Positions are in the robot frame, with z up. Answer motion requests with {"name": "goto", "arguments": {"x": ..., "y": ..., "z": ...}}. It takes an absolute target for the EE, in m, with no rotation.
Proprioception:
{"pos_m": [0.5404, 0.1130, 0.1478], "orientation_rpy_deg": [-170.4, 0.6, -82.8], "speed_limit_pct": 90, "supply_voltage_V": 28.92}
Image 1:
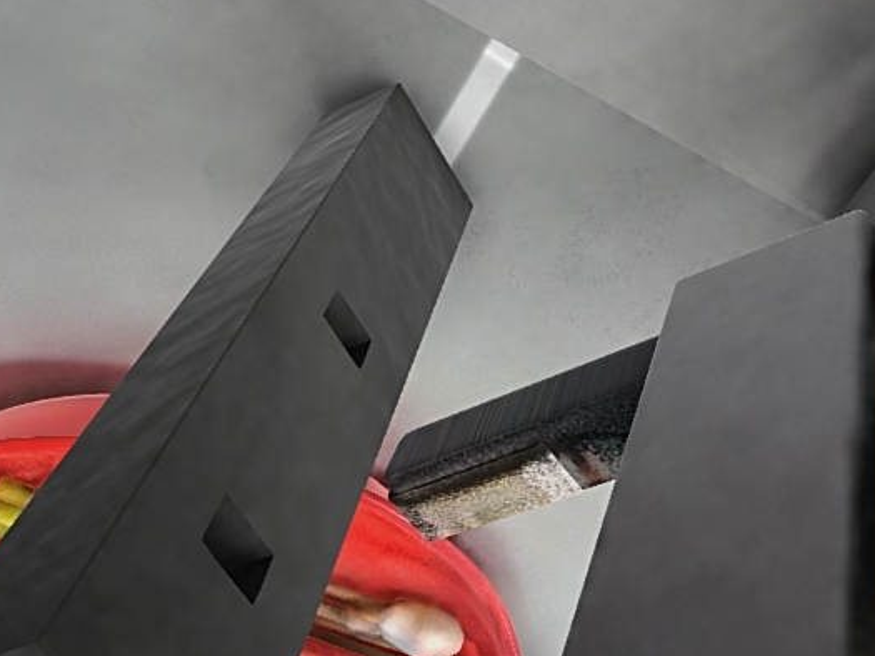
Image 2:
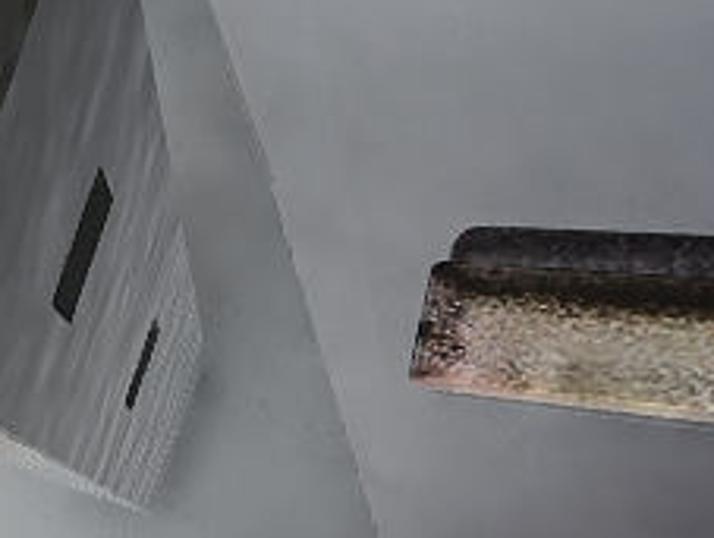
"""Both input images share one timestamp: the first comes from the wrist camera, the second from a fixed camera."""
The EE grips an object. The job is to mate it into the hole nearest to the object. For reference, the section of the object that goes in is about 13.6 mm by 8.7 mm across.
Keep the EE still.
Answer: {"name": "goto", "arguments": {"x": 0.5404, "y": 0.1130, "z": 0.1478}}
